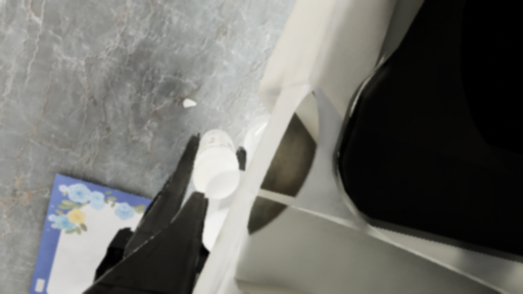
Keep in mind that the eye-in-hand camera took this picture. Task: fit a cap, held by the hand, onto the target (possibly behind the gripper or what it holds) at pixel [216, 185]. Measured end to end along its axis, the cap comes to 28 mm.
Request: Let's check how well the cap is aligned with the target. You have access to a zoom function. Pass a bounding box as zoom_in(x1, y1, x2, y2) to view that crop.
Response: zoom_in(160, 120, 280, 240)
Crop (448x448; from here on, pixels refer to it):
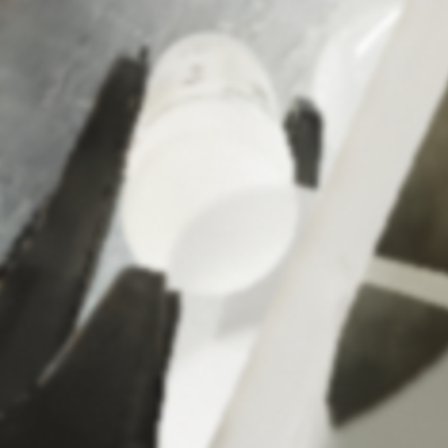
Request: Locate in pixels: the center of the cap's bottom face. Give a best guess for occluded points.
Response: [272, 274]
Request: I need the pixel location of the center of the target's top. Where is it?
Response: [208, 242]
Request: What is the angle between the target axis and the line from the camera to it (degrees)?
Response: 28°
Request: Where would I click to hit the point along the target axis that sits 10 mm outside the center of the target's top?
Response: [205, 280]
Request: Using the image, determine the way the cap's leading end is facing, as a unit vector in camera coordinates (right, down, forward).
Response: [-0.09, -0.42, 0.90]
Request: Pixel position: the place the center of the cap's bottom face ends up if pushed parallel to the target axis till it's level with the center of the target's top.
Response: [271, 229]
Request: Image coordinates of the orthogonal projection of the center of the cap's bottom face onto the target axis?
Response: [204, 288]
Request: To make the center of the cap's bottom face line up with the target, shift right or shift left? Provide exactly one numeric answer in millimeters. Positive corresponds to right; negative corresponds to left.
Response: -8.1
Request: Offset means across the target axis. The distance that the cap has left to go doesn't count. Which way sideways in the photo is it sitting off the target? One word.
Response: right
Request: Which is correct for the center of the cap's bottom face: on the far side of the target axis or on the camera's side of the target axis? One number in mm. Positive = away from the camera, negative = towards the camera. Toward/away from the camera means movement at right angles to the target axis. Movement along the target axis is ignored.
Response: -2.1
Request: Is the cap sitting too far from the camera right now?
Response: No
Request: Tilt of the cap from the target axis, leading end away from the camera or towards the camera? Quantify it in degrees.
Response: Towards, 4°
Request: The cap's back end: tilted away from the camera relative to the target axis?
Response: Yes
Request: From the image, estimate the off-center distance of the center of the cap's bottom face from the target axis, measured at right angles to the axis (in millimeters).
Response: 8.4 mm
